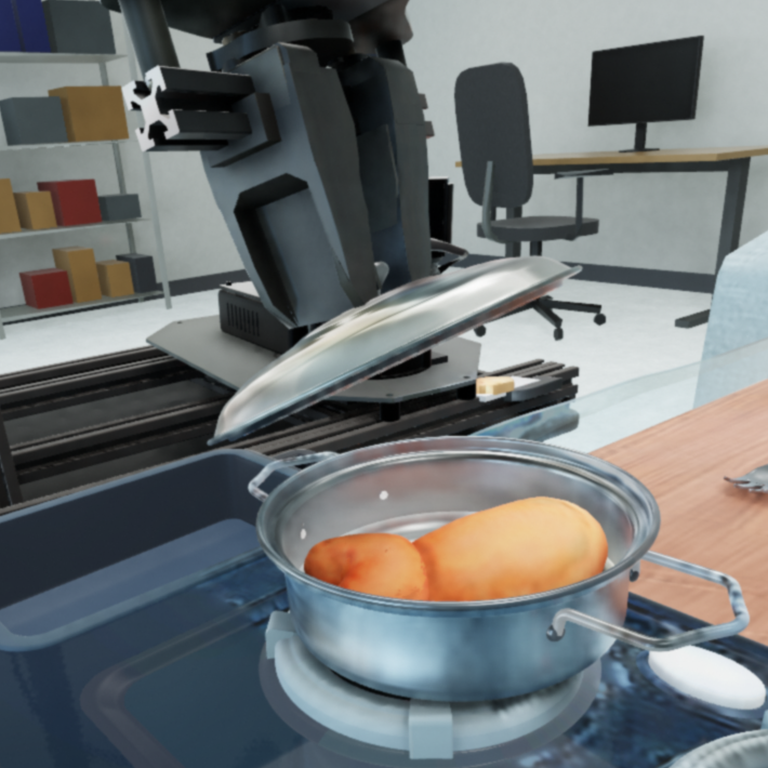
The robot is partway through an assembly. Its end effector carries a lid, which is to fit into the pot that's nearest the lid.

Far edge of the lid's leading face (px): [411, 358]
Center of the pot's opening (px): [451, 503]
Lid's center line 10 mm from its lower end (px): [374, 327]
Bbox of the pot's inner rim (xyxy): [263, 440, 651, 603]
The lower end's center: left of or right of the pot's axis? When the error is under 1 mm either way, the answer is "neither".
Left
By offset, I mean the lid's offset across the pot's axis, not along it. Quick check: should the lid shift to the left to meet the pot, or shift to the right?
It should shift to the right.
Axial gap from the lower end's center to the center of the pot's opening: 36.6 mm
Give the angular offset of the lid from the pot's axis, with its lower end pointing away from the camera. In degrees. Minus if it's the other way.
-14
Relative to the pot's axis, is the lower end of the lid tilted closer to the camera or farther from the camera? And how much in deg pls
14° closer
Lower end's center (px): [392, 366]
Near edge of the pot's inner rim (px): [460, 603]
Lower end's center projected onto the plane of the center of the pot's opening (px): [397, 505]
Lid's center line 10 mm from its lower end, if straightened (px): [390, 324]
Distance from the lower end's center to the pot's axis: 13.8 mm
